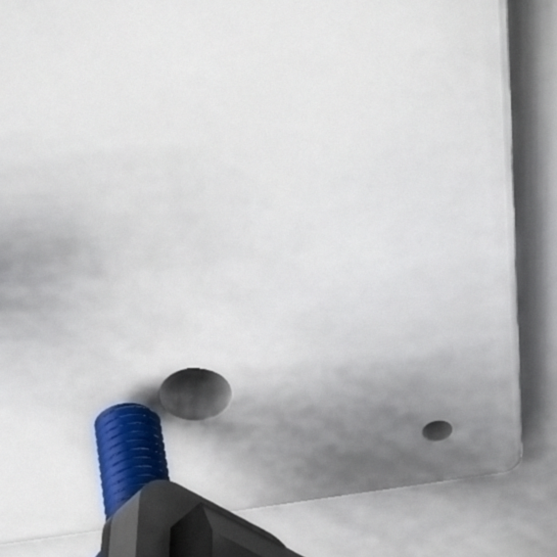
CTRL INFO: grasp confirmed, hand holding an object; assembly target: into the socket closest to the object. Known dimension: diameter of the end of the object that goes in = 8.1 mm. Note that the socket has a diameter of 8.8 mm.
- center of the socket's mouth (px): [195, 395]
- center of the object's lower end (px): [127, 422]
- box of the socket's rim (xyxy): [160, 369, 231, 420]
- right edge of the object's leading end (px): [160, 419]
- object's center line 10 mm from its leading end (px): [136, 488]
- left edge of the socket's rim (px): [159, 394]
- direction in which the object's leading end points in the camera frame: [-0.13, -0.80, 0.59]
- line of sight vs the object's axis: 52°
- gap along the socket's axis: 5 mm
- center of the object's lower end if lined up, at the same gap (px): [195, 422]
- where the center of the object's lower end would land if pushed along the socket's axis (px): [128, 395]

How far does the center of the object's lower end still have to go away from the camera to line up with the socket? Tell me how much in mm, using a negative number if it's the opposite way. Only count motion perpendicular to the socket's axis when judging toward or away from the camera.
0

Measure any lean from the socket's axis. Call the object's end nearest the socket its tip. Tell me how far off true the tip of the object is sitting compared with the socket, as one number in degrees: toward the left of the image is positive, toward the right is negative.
8°

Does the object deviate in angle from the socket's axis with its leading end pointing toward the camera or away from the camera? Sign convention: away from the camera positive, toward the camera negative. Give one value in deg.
-7

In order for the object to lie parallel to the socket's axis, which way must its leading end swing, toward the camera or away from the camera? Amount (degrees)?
away, 7°
